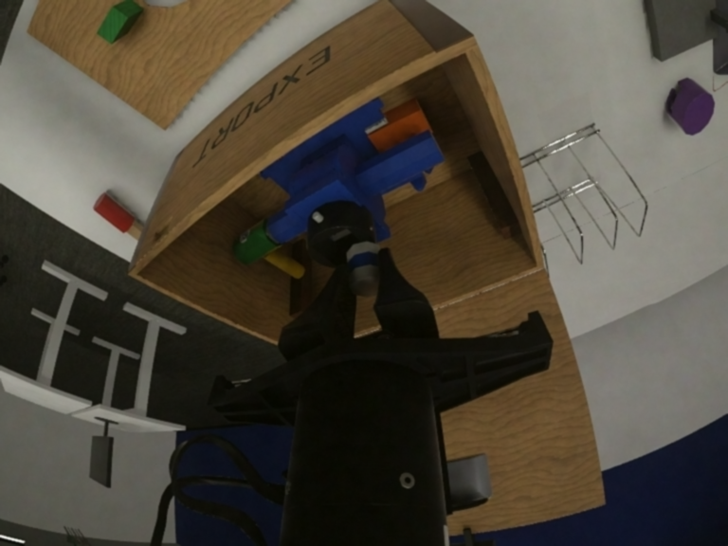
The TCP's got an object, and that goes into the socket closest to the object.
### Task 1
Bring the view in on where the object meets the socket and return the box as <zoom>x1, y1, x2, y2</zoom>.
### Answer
<zoom>260, 140, 440, 320</zoom>
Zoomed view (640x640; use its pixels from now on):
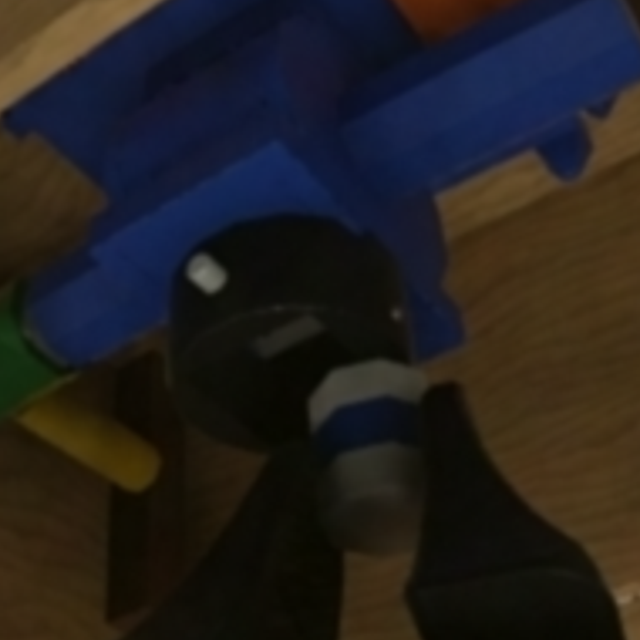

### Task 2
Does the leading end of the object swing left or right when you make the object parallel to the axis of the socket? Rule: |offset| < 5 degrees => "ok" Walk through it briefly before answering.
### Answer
Leading end at [371, 391]
30 mm back along its center line: [388, 529]
If it were straight, that would be at [387, 529]
The difference has a component of 1.2 px right
At about 5.84 px/mm, that's 1.2 / 5.84 = 0.2 mm
Its back end leans asin(0.2 / 30) = 0° that way
So: ok

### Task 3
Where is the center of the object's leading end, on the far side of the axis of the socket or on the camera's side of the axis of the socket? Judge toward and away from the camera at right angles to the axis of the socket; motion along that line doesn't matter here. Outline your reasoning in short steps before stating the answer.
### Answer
Leading end at [371, 391], socket at [292, 387]
Gap along the axis ≈ 0.7 mm
Pushed straight in, it lands at [371, 388]
Its miss has a component of 8.1 px away from the camera
Scale that way ≈ 3.33 px/mm
Offset = 8.1 / 3.33 = 2.4 mm
So: far side
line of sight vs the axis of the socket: 52 degrees
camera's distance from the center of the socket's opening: 21.8 cm
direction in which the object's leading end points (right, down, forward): [-0.09, -0.82, 0.56]
